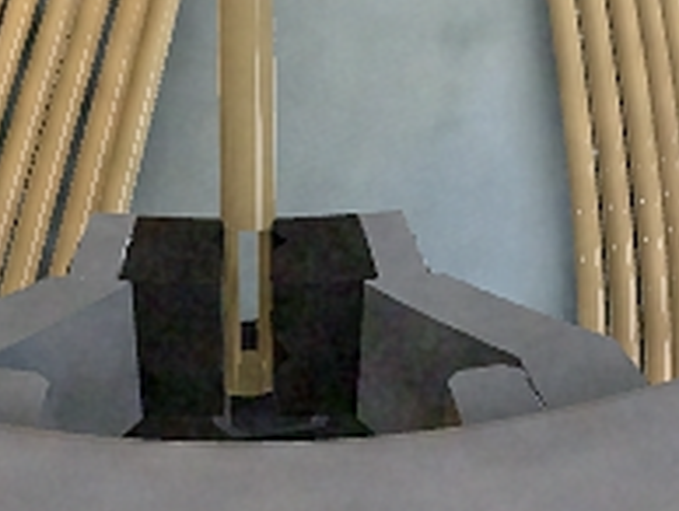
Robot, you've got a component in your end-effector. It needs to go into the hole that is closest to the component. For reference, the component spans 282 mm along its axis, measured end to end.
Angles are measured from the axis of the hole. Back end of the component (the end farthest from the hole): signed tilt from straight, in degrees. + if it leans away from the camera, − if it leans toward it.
21°
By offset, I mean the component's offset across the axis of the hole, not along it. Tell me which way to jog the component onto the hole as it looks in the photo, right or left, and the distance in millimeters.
Right, 2 millimeters
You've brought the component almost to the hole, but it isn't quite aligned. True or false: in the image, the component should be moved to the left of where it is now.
False
